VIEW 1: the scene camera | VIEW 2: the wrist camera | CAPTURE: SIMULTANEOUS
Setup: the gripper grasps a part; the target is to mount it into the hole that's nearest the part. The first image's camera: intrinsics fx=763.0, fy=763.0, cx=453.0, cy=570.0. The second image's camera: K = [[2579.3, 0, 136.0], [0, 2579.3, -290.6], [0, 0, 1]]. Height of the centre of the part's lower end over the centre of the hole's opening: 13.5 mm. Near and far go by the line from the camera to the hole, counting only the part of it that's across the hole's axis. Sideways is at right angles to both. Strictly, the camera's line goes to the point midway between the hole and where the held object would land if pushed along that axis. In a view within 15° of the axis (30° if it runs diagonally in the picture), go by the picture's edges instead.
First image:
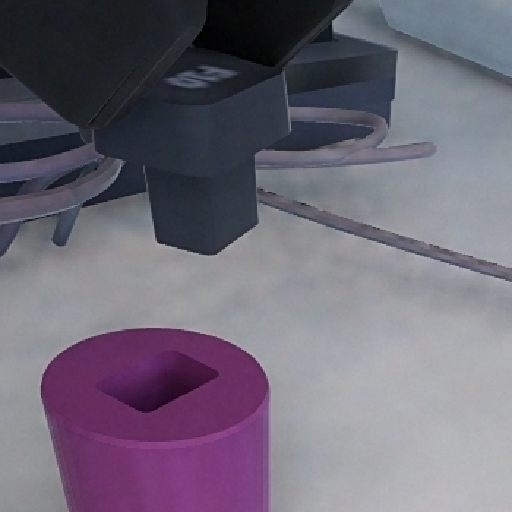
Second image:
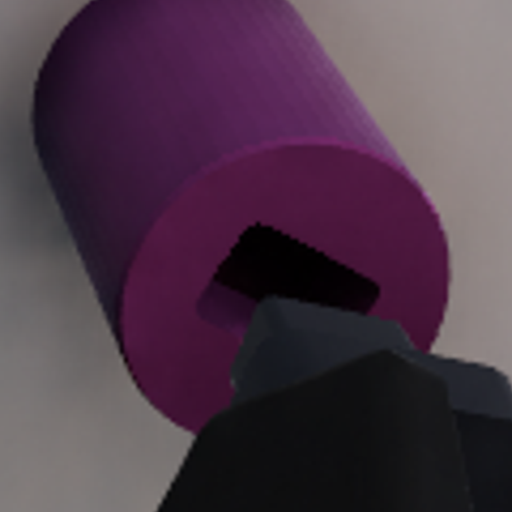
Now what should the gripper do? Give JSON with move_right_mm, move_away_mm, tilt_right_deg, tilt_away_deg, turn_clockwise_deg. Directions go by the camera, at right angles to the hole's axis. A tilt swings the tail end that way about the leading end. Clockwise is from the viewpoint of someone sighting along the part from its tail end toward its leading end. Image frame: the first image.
{"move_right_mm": -5.3, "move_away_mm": -1.4, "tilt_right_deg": 3, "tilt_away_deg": 0, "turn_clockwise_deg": 13}
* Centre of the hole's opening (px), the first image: (159,379)
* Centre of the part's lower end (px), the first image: (209,230)
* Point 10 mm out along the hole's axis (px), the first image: (147,275)
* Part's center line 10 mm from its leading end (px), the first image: (194,97)
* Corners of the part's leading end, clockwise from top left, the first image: (151,241), (206,207), (262,221), (212,257)
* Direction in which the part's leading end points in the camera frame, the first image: [-0.11, 0.70, 0.71]
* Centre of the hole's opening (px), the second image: (288,299)
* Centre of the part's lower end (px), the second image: (316,353)
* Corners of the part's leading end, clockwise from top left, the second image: (262,293), (407,323), (368,410), (224,383)
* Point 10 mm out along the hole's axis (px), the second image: (339,392)
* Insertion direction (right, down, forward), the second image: [-0.23, -0.29, 0.93]
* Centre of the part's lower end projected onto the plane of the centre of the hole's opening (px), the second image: (247,229)
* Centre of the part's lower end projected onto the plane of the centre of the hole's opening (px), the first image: (217,371)
